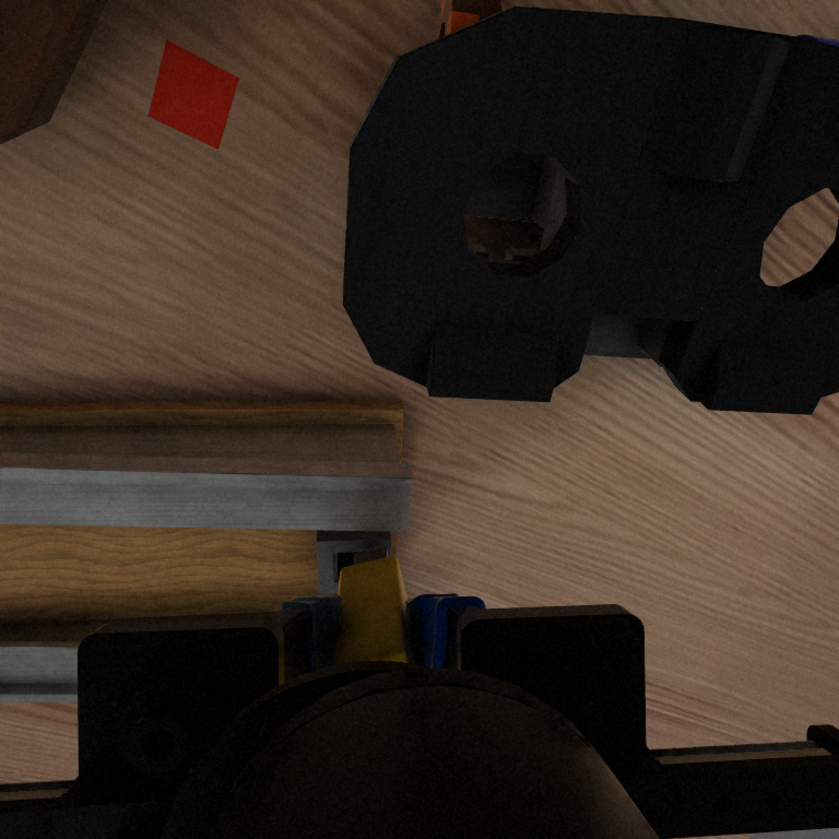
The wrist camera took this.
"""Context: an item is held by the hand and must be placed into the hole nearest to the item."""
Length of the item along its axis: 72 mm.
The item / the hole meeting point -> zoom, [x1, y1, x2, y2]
[270, 470, 490, 690]
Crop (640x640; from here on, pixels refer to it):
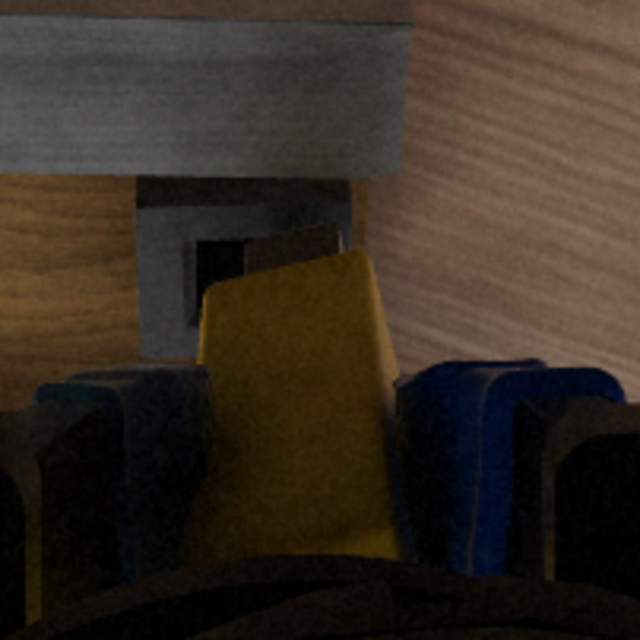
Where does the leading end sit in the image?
(301, 262)
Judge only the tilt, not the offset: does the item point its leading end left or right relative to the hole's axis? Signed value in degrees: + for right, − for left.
1
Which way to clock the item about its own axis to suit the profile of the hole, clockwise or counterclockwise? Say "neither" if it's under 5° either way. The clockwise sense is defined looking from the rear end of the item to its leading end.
clockwise
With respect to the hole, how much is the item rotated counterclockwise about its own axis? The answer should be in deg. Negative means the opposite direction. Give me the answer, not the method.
14
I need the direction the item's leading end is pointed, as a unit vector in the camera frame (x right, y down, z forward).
[-0.09, -0.23, 0.97]
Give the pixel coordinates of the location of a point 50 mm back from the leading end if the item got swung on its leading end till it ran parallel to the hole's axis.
(320, 612)
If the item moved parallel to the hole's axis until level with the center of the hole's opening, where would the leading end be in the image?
(299, 239)
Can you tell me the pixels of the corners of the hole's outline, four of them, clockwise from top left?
(186, 243), (302, 239), (299, 320), (188, 325)
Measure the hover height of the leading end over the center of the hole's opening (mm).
4.3 mm
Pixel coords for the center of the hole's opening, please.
(244, 283)
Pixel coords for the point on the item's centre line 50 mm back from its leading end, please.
(308, 495)
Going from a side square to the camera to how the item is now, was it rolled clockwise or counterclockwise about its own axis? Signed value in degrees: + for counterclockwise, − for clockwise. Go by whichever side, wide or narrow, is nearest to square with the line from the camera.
11
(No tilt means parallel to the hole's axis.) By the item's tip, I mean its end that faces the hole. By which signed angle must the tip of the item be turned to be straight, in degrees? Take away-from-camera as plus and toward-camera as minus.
-18°
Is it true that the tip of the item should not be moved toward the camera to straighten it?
No
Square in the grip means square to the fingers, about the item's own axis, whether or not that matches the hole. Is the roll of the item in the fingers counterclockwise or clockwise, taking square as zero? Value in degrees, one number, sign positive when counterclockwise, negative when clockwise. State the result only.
12
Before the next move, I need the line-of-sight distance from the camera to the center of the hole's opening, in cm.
23.3 cm
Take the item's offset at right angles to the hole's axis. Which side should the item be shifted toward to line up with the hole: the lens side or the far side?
the far side
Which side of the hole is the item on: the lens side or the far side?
the lens side
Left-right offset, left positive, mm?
-7.5 mm
